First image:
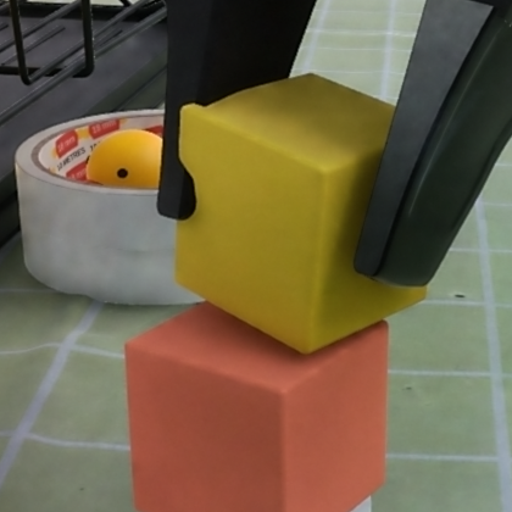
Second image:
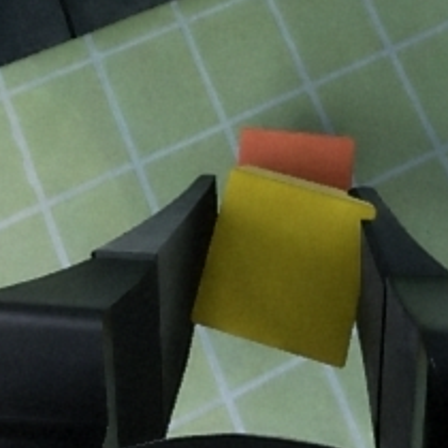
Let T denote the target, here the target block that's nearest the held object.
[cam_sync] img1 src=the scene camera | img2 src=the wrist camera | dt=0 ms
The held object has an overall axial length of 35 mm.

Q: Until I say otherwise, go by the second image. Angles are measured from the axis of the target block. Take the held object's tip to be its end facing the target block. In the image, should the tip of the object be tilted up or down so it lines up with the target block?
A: up
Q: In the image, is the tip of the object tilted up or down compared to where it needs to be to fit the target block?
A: down
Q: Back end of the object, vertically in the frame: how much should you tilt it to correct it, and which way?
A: 2°, down
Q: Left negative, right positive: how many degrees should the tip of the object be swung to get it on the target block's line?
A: -7°
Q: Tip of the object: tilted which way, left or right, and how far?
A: 7° to the right
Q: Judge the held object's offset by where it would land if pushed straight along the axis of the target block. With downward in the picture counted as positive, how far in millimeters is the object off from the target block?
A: +12.3 mm
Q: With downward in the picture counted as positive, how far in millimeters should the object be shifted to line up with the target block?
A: -12.3 mm
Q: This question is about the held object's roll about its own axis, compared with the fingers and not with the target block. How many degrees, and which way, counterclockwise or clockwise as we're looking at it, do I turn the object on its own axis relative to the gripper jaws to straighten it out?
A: 12 degrees counterclockwise
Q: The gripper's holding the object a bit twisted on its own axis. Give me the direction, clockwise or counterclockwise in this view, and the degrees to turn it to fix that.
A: Counterclockwise, 12°
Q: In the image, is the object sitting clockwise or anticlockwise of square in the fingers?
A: clockwise
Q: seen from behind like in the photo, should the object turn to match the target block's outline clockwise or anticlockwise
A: anticlockwise
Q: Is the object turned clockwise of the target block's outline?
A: Yes.
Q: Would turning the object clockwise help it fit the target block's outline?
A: No.
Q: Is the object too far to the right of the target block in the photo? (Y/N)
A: N
